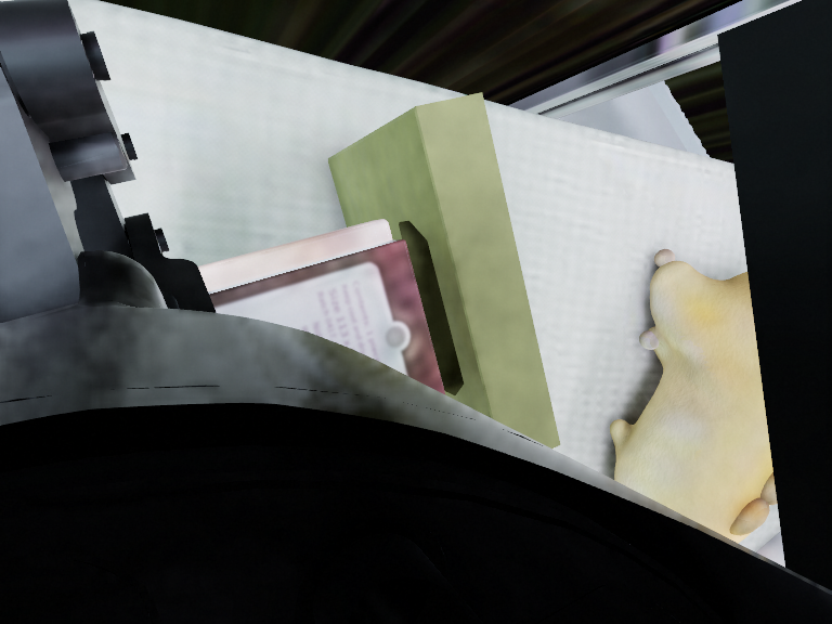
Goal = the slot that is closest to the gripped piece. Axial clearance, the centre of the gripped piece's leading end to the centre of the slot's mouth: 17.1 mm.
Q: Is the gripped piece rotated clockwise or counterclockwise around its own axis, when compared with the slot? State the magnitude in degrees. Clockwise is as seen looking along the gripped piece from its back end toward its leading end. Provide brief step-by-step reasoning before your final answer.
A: Across its leading end, its midline runs from (387, 217) to (439, 416)
Matched to the slot, that would run from (387, 217) to (439, 415)
So it's rolled about 0°
Answer: 0 deg

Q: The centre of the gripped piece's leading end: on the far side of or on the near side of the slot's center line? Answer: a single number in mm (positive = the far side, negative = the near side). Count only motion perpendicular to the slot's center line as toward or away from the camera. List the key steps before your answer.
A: Leading end at (414, 320), slot at (432, 311)
Gap along the axis ≈ 17.1 mm
Pushed straight in, it lands at (458, 304)
Its miss has a component of 26.6 px to the near side
Scale that way ≈ 1.15 px/mm
Offset = 26.6 / 1.15 = 23.1 mm
Answer: -23.1
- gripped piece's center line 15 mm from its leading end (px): (373, 335)
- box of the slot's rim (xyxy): [399, 220, 462, 394]
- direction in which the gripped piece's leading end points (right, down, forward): [0.87, -0.31, 0.38]
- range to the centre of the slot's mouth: 21.0 cm
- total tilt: 1 deg
